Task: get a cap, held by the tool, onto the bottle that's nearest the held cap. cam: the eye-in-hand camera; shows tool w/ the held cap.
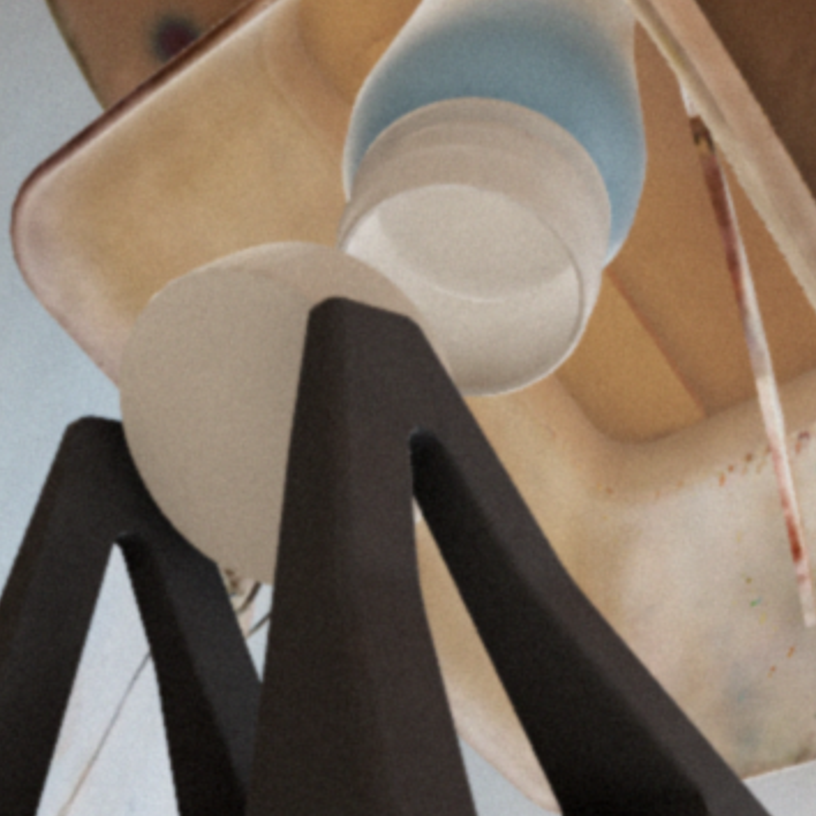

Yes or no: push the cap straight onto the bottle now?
No. Swing the cap's tail end 19 degrees to the right and 11 degrees further from the camera, pivoting on its leading end. Move the cap 13.3 mm to the right and 11.3 mm nearer to the camera. Then slide it straight on.
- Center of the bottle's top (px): (458, 297)
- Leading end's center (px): (311, 397)
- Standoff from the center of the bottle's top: 15.3 mm
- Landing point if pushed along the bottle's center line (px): (342, 327)
